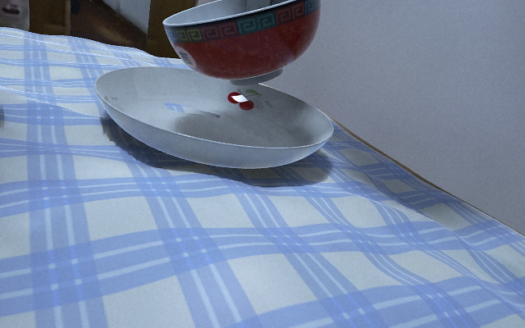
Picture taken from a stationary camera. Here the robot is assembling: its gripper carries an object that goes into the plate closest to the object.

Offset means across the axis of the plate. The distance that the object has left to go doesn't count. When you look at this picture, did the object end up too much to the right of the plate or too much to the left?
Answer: right
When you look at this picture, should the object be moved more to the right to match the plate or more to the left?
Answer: left
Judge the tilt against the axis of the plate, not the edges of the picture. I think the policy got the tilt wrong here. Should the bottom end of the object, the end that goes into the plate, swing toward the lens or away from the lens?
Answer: toward
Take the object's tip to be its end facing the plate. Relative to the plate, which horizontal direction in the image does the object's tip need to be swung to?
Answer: Left
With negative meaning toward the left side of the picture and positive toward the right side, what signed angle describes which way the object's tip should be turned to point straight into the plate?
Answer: -24°
